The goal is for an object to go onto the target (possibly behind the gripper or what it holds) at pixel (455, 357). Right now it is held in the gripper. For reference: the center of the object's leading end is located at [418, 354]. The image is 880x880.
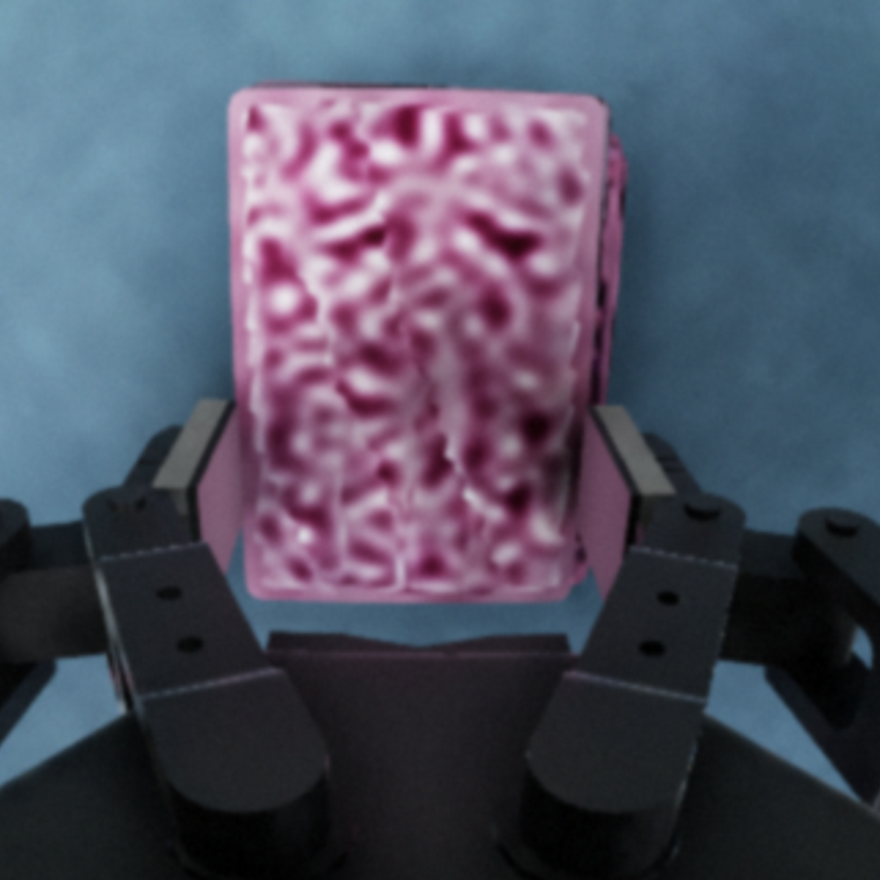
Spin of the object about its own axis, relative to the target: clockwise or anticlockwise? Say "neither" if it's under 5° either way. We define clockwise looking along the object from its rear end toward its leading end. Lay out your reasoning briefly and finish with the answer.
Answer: Across its leading end, its midline runs from [244, 347] to [590, 360]
Matched to the target, that would run from [244, 344] to [590, 363]
So it's rolled about 1° anticlockwise
Answer: neither

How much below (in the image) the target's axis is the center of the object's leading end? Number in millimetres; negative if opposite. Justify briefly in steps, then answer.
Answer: Leading end at [418, 354], target at [455, 357]
Gap along the axis ≈ 17.6 mm
Pushed straight on, it lands at [417, 343]
Its miss has a component of 15.0 px toward the top of the picture
Scale that way ≈ 5.24 px/mm
Offset = 15.0 / 5.24 = 2.9 mm
Answer: -2.9

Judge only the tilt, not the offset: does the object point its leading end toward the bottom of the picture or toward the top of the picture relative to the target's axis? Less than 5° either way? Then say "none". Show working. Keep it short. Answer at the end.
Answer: Leading end at [418, 354]
10 mm back along its center line: [419, 372]
If it were straight, that would be at [419, 362]
The difference has a component of 10.2 px toward the bottom of the picture
At about 6.21 px/mm, that's 10.2 / 6.21 = 1.6 mm
Its rear end leans asin(1.6 / 10) = 9° that way, so its leading end points toward the top of the picture
Answer: Up

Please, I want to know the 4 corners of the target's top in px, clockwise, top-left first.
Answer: [312, 110], [624, 131], [587, 586], [290, 572]

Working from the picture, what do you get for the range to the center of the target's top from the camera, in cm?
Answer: 17.3 cm

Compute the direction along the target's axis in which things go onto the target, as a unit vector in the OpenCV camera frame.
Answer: [-0.01, -0.08, 1.00]

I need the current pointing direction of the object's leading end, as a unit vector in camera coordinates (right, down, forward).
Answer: [-0.02, -0.24, 0.97]
